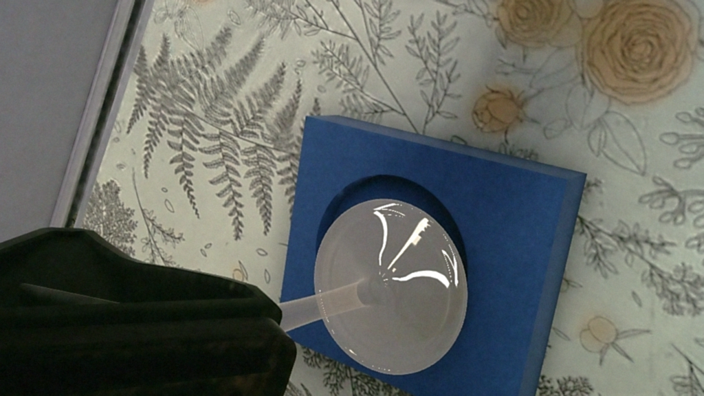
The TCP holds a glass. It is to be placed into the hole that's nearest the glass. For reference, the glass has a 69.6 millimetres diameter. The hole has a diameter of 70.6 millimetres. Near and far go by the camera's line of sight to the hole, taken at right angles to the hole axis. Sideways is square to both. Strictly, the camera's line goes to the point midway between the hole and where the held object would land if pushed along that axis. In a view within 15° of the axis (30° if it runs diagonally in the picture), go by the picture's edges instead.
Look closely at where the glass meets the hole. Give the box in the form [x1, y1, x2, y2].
[280, 56, 620, 396]
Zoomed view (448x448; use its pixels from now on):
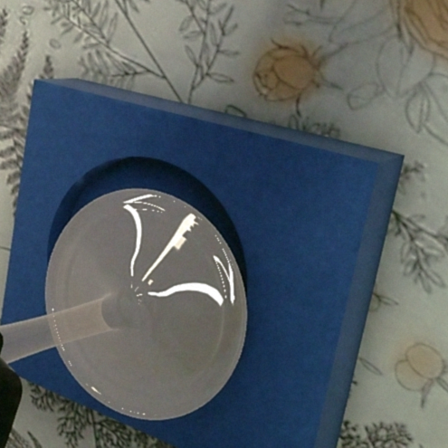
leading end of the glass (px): [142, 303]
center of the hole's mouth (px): [140, 271]
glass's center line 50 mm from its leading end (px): [44, 332]
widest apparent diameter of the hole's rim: 232 px
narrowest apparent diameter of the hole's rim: 194 px
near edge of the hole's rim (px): [237, 232]
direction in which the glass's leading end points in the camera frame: [0.55, -0.05, 0.83]
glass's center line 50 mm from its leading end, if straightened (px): [44, 344]
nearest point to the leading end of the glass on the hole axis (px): [134, 273]
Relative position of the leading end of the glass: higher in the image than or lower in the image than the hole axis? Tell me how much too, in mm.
lower, 9.2 mm
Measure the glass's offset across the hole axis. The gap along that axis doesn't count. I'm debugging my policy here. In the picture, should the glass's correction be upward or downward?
Upward
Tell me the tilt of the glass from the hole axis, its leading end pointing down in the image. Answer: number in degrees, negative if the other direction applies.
3.3
